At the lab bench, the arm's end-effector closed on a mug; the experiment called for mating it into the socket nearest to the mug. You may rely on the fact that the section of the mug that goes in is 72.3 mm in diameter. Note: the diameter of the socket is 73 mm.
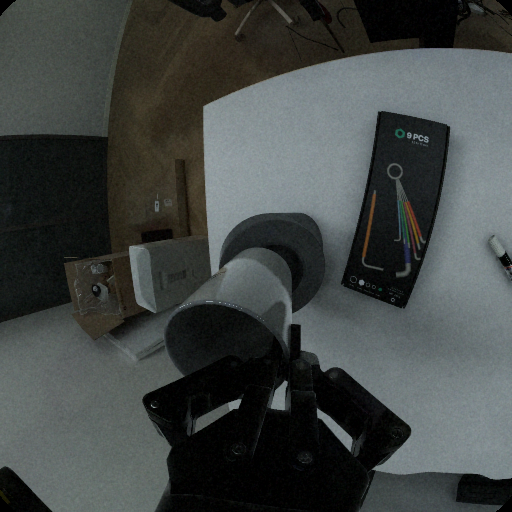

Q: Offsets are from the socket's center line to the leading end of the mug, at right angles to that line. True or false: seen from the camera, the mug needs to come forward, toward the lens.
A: False

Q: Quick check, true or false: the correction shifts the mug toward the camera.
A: False

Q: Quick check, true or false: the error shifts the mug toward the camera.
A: True

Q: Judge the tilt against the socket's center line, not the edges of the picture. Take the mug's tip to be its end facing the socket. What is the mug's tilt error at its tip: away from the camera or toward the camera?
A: The tip is off by 8° away from the camera.

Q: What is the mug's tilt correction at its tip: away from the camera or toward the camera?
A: The tip needs 8° toward the camera.

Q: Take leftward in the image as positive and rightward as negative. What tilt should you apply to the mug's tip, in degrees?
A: 16°

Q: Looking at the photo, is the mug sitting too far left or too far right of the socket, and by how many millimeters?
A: Too far left, 17.4 mm

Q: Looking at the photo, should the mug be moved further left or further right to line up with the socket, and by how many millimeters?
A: Further right, 17.4 mm

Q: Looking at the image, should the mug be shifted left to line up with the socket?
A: No
